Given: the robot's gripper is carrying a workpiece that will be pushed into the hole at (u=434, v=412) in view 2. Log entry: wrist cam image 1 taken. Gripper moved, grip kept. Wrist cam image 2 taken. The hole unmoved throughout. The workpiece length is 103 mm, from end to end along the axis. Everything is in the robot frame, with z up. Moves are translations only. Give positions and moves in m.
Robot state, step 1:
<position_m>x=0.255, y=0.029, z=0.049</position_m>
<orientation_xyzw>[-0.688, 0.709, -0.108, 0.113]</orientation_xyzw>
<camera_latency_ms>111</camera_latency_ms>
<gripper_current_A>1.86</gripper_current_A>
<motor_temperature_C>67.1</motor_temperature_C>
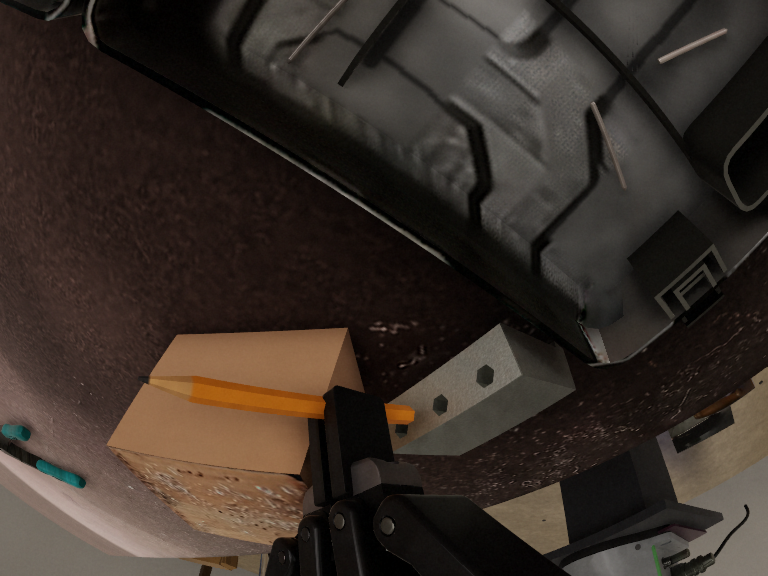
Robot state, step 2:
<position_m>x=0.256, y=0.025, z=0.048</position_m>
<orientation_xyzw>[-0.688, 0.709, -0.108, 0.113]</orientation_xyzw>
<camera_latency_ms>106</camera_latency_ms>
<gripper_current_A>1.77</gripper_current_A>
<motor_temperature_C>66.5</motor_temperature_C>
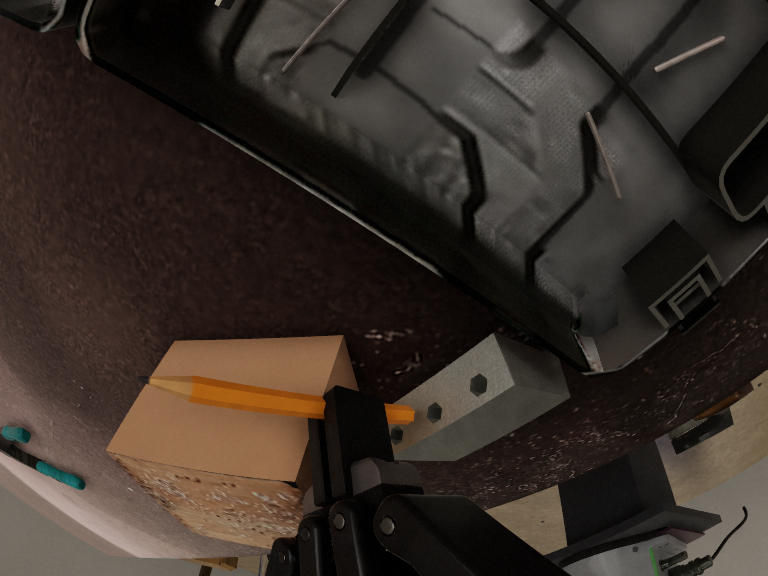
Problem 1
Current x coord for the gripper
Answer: 0.256
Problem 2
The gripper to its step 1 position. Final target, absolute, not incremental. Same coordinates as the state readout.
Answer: x=0.255, y=0.029, z=0.049
